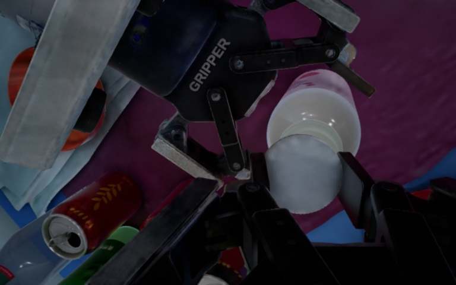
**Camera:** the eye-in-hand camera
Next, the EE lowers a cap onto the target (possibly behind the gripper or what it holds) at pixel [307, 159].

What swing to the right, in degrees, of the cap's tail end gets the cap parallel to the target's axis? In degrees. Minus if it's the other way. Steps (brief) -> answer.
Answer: Leading end at (298, 170)
10 mm back along its center line: (301, 176)
If it were straight, that would be at (297, 178)
The difference has a component of 4.1 px to the right
At about 2.1 px/mm, that's 4.1 / 2.1 = 2.0 mm
Its tail end leans asin(2.0 / 10) = 12° that way, so its leading end points to the left
Answer: -12

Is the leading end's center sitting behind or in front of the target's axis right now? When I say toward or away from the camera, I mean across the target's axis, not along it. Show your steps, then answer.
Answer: Leading end at (298, 170), target at (307, 159)
Gap along the axis ≈ 23.5 mm
Pushed straight on, it lands at (301, 154)
Its miss has a component of 3.7 px toward the viewer
Scale that way ≈ 1.61 px/mm
Offset = 3.7 / 1.61 = 2.3 mm
Answer: in front

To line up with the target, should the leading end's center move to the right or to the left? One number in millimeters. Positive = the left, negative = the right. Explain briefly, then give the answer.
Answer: Leading end at (298, 170), target at (307, 159)
Gap along the axis ≈ 23.5 mm
Pushed straight on, it lands at (301, 154)
Its miss has a component of 6.9 px to the left
Scale that way ≈ 1.77 px/mm
Offset = 6.9 / 1.77 = 3.9 mm
Answer: -3.9
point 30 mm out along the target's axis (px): (305, 181)
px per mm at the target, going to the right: 1.8
